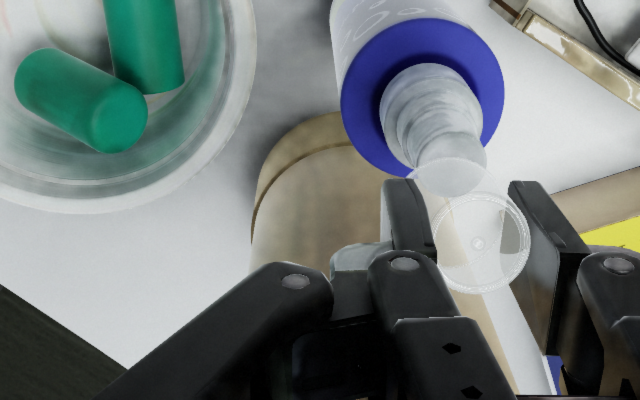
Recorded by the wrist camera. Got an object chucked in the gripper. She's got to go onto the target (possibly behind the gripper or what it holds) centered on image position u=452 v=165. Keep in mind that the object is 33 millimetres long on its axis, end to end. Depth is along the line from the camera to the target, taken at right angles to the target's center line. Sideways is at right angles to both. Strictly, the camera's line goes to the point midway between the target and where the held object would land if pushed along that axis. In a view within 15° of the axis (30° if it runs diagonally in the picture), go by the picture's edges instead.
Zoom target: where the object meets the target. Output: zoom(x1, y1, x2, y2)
zoom(240, 40, 580, 380)
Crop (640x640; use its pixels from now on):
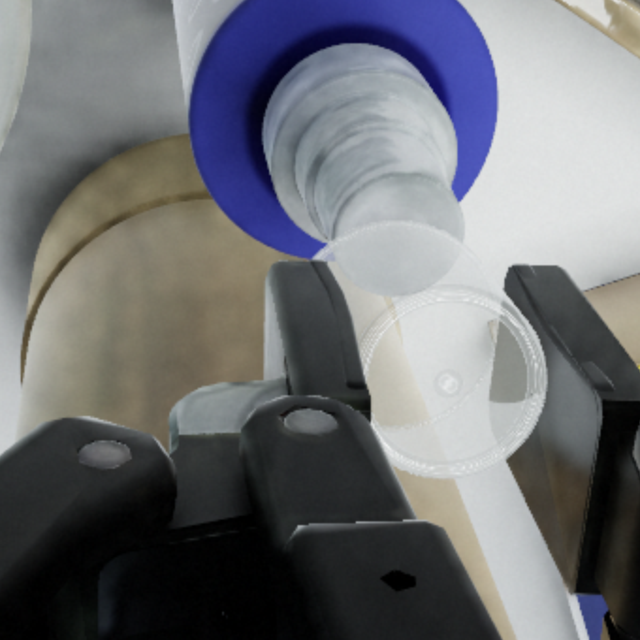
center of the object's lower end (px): (393, 327)
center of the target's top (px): (399, 236)
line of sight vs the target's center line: 24.1 degrees
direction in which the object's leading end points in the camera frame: [-0.01, -0.16, 0.99]
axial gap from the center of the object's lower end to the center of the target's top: 7.9 mm
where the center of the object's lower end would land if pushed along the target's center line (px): (383, 301)
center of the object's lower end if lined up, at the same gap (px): (409, 260)
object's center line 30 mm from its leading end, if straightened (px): (439, 445)

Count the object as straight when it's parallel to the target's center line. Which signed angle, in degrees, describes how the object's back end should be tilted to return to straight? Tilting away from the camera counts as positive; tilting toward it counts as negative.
+13.8°

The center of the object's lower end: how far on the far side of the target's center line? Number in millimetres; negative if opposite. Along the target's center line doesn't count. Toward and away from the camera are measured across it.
7.8

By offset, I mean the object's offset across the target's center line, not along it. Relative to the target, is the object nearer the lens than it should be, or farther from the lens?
Farther
